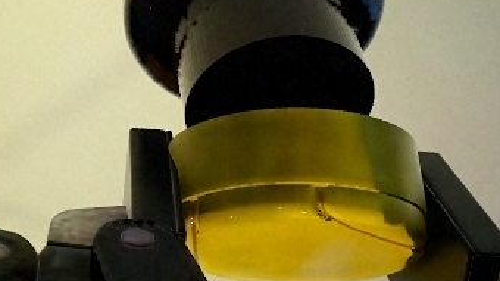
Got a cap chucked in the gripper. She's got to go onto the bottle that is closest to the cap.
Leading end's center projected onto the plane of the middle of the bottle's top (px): [277, 108]
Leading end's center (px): [289, 154]
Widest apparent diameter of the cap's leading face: 249 px
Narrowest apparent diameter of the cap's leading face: 84 px
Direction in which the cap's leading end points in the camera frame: [0.06, -0.89, 0.45]
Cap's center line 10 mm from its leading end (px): [291, 214]

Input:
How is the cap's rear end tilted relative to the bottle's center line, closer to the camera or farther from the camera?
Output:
Farther

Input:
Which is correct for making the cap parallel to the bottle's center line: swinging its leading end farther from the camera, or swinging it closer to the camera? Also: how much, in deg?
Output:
21° farther

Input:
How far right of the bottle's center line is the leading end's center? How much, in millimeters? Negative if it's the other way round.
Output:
0

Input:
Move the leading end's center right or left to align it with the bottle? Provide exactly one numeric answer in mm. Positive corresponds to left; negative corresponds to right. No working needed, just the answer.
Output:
0

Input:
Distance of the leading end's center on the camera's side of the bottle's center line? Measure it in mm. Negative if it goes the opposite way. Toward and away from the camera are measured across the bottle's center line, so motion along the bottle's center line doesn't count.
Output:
0
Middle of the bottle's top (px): [278, 107]
